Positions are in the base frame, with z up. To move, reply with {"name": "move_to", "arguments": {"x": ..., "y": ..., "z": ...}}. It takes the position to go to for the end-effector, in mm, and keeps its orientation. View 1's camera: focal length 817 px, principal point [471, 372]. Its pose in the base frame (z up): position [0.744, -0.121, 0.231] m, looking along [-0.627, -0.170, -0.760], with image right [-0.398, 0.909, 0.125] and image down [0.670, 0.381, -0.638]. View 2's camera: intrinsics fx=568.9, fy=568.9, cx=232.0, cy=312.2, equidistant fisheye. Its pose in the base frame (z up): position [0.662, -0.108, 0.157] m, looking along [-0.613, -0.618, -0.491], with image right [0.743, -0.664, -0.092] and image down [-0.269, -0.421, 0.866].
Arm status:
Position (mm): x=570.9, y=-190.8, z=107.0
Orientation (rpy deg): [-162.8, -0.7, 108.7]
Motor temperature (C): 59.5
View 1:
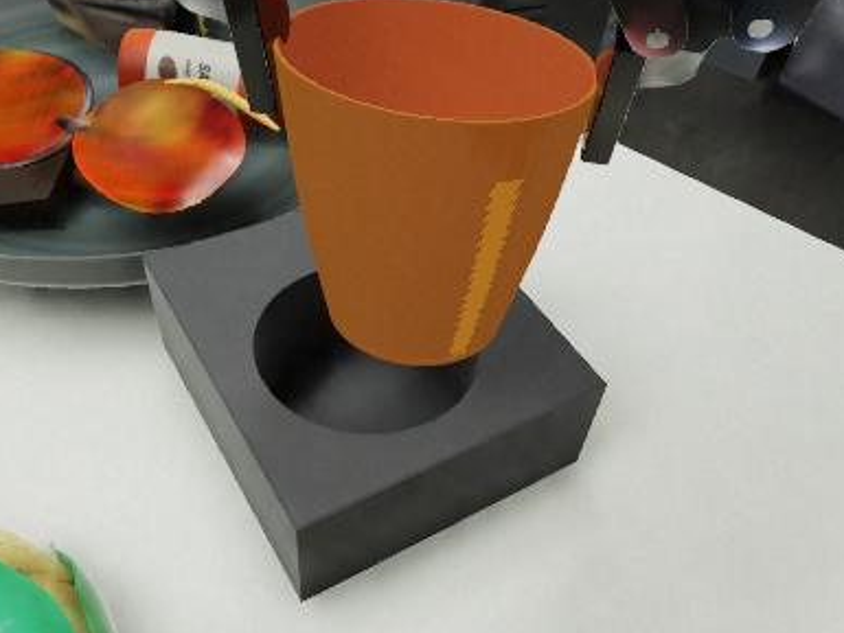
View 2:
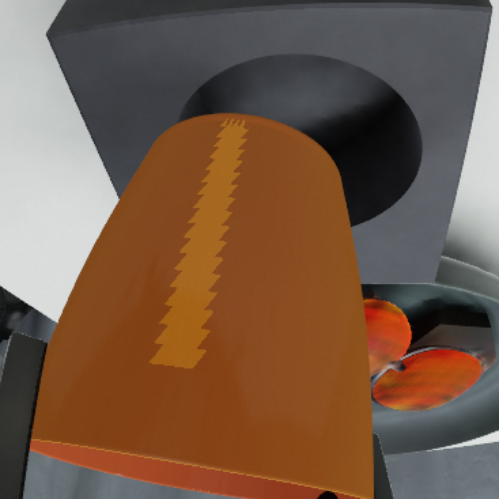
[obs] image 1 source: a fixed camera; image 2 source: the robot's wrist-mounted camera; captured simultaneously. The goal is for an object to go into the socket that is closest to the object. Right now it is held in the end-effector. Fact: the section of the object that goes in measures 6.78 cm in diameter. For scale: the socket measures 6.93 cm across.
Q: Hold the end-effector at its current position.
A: {"name": "move_to", "arguments": {"x": 570.9, "y": -190.8, "z": 107.0}}
